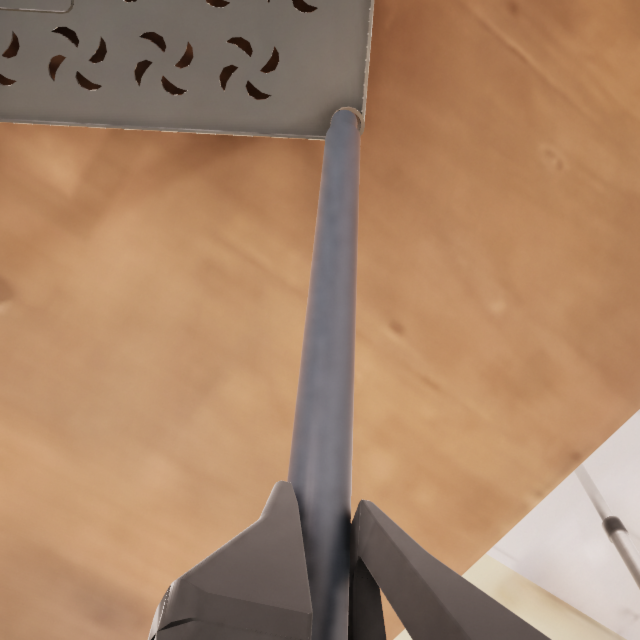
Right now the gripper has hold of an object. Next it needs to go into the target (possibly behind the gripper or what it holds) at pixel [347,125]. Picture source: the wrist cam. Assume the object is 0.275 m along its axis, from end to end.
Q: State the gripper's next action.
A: Tilt the object's rear end 4 degrees to the right and 13 degrees toward the top of the picture, pivoting on its leading end. Move the object 2.0 mm to the right and 2.4 mm toward the bottom of the picture. Then push it straight in.

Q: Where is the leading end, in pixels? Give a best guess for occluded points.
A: [344, 122]

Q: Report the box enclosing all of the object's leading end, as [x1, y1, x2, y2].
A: [331, 109, 357, 134]

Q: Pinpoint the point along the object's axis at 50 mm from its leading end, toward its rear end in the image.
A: [340, 171]

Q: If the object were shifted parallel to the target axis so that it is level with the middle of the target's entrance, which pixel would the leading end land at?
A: [343, 120]

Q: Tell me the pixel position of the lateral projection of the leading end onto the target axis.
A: [348, 127]
